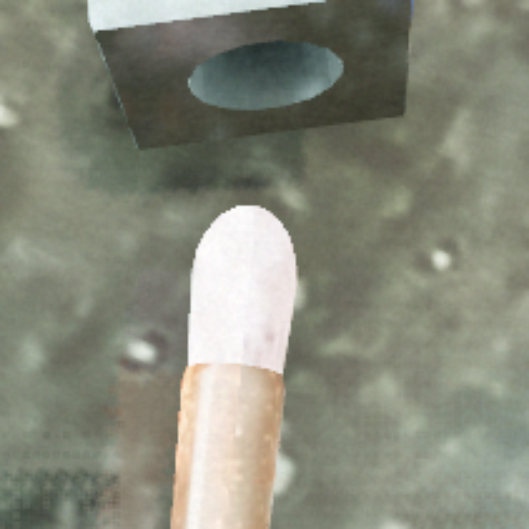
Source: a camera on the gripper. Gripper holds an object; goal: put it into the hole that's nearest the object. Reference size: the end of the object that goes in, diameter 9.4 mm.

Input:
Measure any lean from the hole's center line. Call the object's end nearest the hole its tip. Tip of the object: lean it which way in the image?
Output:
Left

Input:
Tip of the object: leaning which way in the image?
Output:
Right

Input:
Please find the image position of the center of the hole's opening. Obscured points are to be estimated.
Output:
(265, 77)

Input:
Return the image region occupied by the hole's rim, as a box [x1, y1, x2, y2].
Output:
[189, 41, 341, 109]

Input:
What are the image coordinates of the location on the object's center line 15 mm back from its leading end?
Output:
(235, 367)

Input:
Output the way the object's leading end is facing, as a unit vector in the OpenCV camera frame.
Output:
[0.09, -0.96, 0.26]

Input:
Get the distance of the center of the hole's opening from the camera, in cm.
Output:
14.2 cm

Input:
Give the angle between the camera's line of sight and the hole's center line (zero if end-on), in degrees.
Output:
65

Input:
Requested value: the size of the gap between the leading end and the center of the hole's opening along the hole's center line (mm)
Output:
13.0

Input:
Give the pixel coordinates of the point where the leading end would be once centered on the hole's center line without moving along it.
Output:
(281, 205)

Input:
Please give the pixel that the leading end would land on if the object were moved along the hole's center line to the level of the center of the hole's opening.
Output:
(236, 77)

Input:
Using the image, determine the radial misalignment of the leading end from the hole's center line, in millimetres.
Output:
2.8
